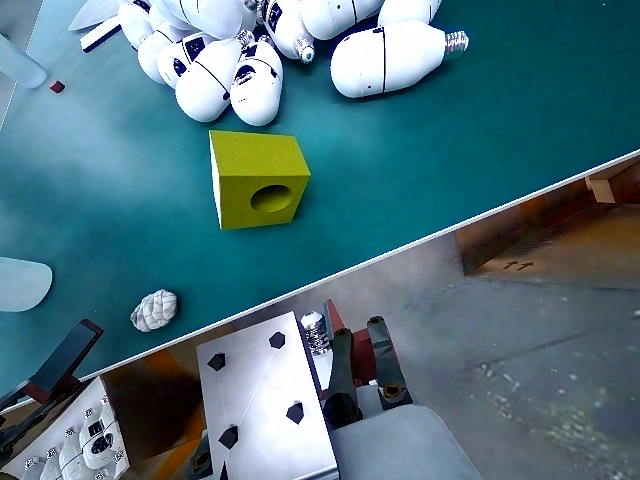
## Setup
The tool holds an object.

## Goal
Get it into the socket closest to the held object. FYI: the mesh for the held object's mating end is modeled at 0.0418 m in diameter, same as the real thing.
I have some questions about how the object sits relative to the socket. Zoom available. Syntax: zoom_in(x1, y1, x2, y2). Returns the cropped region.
zoom_in(140, 160, 420, 440)
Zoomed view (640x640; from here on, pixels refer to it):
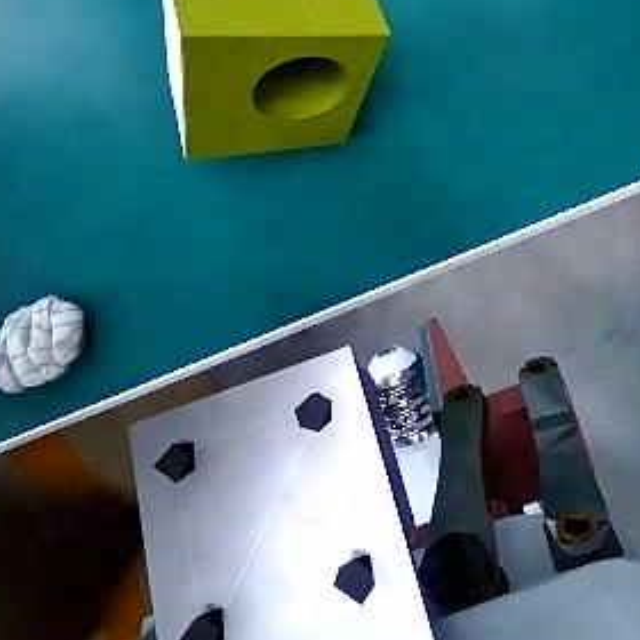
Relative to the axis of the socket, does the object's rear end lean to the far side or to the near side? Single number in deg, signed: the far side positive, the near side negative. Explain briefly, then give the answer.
If it were straight, the object would be seen about 84° from end-on
It's seen about 106° from end-on
Its rear end leans 106 - 84 = 22° to the far side, so its leading end points to the near side
=> 22
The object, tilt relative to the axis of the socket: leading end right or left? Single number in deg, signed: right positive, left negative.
-2
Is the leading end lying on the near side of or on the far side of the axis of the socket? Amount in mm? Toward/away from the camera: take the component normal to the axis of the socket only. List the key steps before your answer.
Leading end at (386, 351), socket at (302, 90)
Gap along the axis ≈ 115.9 mm
Pushed straight in, it lands at (302, 87)
Its miss has a component of 3.3 px to the near side
Scale that way ≈ 1.4 px/mm
Offset = 3.3 / 1.4 = 2.4 mm
=> near side, 2.4 mm
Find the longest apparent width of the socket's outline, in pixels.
100 px
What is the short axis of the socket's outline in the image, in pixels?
60 px
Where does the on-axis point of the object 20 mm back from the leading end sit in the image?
(405, 406)
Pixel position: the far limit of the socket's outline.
(311, 116)
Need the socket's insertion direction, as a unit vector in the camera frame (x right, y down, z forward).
[-0.33, -0.86, 0.39]
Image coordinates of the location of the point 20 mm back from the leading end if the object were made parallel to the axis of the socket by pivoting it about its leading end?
(405, 411)
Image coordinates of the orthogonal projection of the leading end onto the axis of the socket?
(386, 352)
